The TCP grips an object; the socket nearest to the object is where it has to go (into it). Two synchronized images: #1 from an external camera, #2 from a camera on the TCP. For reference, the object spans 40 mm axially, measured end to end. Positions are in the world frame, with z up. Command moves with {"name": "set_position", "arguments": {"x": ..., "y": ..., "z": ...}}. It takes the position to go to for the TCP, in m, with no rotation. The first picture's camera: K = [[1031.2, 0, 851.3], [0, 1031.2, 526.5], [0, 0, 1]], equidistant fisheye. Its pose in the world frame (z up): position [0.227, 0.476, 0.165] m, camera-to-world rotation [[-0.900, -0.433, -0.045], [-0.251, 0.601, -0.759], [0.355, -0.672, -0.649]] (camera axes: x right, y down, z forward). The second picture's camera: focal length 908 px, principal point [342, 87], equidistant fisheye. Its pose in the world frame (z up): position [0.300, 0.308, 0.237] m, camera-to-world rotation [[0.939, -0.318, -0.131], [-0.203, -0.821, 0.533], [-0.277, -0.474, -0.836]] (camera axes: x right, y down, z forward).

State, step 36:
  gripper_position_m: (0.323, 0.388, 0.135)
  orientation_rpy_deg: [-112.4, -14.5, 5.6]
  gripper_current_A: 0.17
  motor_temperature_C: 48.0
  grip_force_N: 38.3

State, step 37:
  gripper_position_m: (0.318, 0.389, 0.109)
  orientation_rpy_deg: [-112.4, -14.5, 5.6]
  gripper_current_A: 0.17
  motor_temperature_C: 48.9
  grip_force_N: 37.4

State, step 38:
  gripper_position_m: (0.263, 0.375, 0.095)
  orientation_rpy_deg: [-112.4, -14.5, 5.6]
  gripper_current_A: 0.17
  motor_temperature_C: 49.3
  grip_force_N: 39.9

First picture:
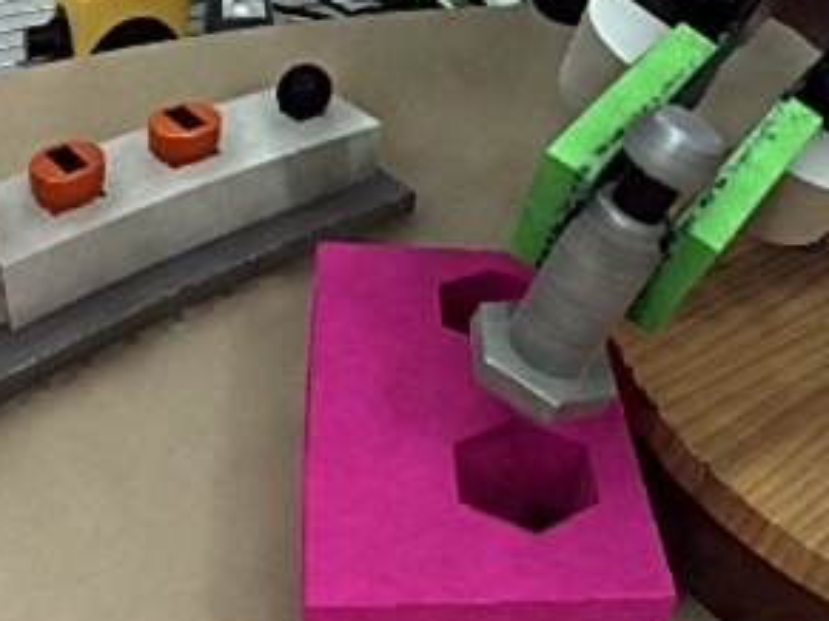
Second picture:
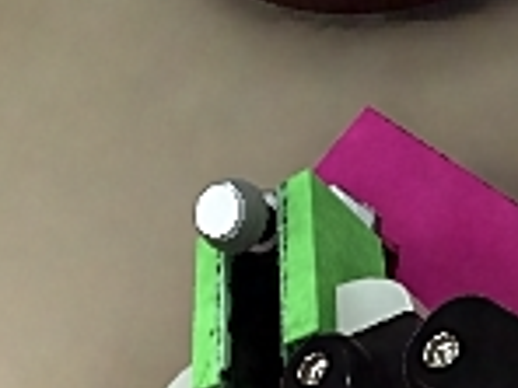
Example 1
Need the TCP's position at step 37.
(0.318, 0.389, 0.109)
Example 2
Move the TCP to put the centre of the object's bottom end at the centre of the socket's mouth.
{"name": "set_position", "arguments": {"x": 0.261, "y": 0.376, "z": 0.079}}
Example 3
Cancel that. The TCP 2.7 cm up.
{"name": "set_position", "arguments": {"x": 0.263, "y": 0.375, "z": 0.122}}
